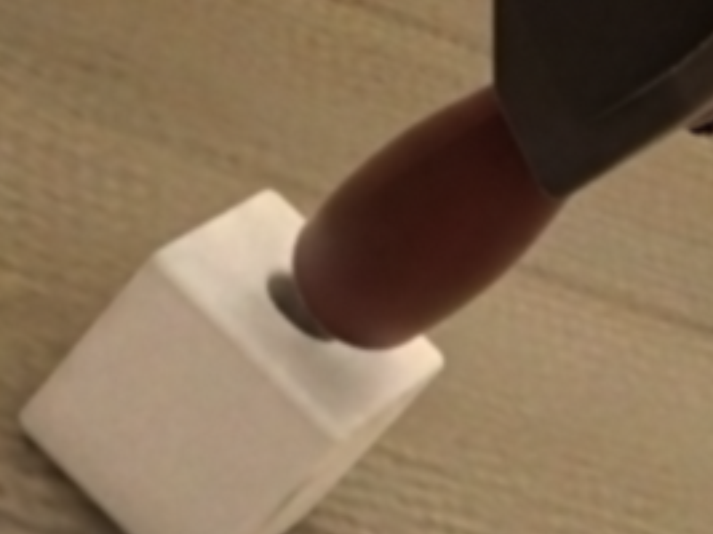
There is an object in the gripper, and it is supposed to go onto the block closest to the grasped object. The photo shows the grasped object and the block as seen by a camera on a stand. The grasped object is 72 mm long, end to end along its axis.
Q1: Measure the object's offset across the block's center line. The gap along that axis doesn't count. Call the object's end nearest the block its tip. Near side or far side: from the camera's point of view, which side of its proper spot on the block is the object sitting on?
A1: Near side

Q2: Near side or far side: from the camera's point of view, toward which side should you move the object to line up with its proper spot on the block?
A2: Far side
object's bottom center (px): (360, 278)

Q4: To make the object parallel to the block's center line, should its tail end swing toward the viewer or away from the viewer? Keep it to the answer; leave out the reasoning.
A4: away

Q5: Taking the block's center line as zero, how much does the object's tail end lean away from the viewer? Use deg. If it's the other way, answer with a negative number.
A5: -28
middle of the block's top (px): (308, 305)
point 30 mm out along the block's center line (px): (474, 117)
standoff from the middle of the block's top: 0.7 cm
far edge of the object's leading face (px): (406, 232)
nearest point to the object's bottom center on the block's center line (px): (347, 260)
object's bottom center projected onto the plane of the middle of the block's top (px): (321, 322)
